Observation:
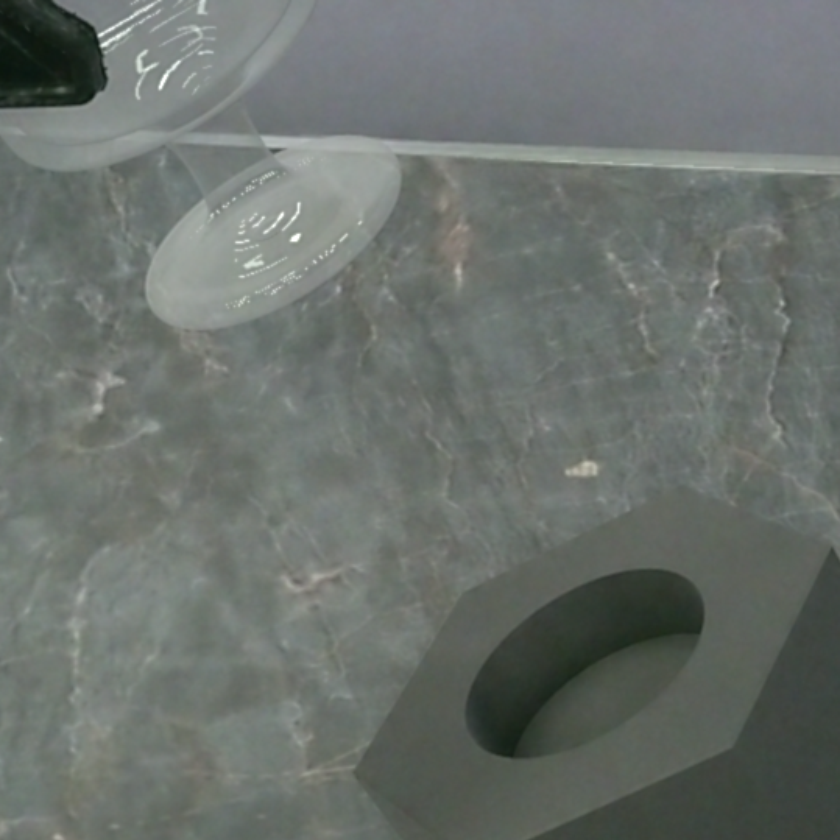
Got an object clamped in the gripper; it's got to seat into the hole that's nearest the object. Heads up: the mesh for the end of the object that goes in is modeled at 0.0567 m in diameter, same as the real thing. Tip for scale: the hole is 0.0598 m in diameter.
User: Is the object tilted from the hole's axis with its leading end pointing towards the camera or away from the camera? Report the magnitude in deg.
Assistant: 6° away
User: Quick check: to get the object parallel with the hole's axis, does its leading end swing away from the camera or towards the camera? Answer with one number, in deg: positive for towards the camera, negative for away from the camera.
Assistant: 6
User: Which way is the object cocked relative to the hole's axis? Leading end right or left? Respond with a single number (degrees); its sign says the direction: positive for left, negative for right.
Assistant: 2
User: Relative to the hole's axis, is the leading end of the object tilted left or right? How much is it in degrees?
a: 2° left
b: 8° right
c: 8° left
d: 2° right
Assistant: a
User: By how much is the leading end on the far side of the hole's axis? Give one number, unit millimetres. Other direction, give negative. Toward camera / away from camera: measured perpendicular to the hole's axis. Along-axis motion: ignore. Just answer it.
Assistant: -5.1
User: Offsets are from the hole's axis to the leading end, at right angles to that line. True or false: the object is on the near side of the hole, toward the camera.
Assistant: True
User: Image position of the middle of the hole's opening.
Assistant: (582, 661)
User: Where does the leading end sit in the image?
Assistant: (277, 240)
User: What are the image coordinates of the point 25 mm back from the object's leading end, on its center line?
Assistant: (215, 139)
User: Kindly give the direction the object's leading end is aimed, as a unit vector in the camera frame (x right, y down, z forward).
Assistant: [0.47, 0.70, 0.54]
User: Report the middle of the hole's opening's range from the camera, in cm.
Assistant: 55.2 cm
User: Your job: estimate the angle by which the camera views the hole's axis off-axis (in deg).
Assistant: 58
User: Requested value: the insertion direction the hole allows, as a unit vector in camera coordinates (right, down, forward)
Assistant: [0.53, 0.72, 0.45]
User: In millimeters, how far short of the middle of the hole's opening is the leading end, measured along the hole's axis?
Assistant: 123.0 mm
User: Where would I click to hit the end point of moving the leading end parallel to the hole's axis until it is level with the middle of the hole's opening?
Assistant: (574, 680)
